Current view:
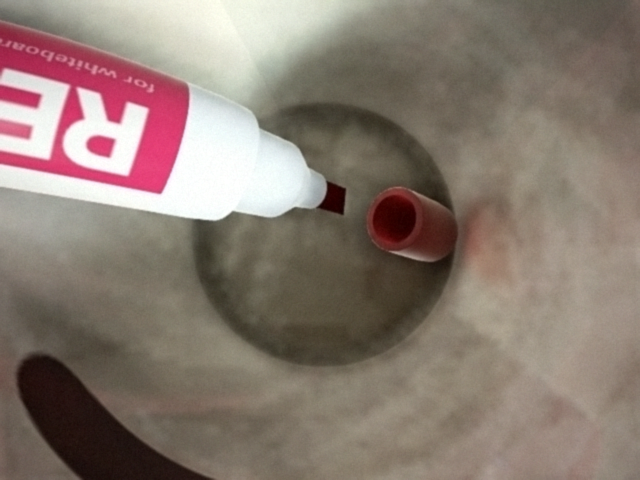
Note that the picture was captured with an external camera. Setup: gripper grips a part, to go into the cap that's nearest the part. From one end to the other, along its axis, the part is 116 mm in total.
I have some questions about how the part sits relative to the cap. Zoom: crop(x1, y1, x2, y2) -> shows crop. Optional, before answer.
crop(180, 30, 520, 370)
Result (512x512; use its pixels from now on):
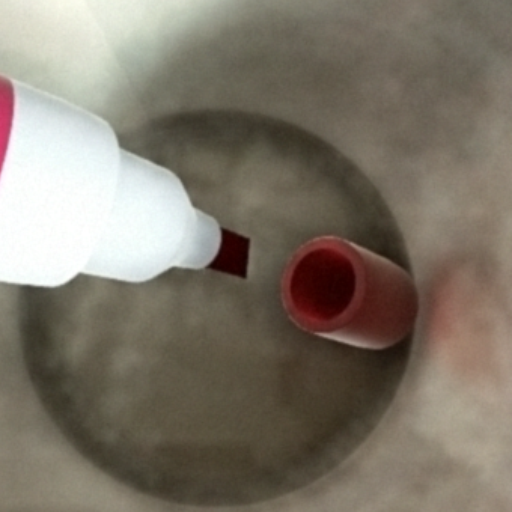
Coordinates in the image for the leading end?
(241, 260)
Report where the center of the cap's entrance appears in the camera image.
(322, 284)
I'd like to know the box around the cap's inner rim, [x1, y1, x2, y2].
[290, 248, 355, 321]
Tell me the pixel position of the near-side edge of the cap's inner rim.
(353, 295)
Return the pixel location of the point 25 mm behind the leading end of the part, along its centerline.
(61, 205)
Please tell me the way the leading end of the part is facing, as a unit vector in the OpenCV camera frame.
[0.67, 0.12, 0.73]
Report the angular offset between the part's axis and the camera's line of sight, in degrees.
41°
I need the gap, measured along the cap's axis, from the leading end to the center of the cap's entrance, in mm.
25.5 mm
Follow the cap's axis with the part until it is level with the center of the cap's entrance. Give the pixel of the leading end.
(335, 292)
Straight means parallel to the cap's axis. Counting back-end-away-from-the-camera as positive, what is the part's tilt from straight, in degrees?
2 degrees
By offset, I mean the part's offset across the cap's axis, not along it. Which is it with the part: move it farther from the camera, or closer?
Move it farther from the camera, 2.9 mm.
